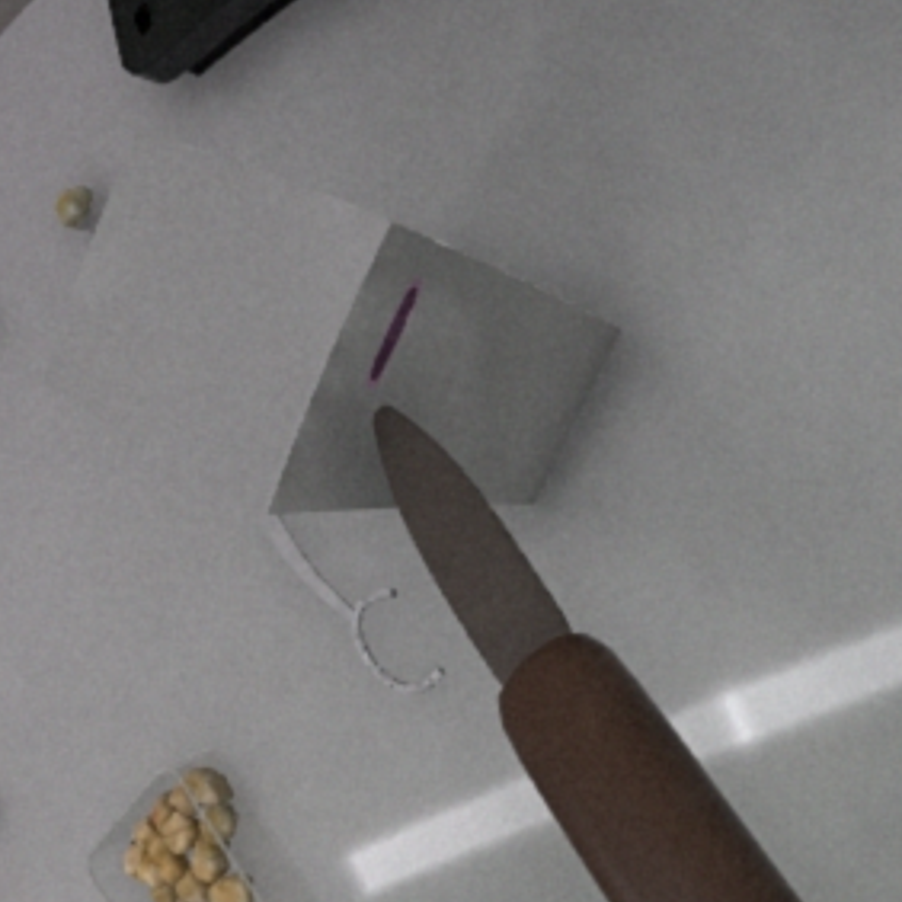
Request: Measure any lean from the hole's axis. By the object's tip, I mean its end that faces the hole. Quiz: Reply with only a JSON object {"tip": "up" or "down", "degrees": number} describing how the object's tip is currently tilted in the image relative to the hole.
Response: {"tip": "up", "degrees": 24}
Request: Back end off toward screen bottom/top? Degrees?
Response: Toward screen bottom, 24°
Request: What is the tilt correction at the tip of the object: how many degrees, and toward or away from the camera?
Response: 8° toward the camera
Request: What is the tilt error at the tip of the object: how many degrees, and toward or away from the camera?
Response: 8° away from the camera
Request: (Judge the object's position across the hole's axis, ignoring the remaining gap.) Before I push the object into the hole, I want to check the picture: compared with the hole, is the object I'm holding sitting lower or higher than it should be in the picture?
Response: lower
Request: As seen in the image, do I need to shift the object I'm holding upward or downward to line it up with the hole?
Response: upward
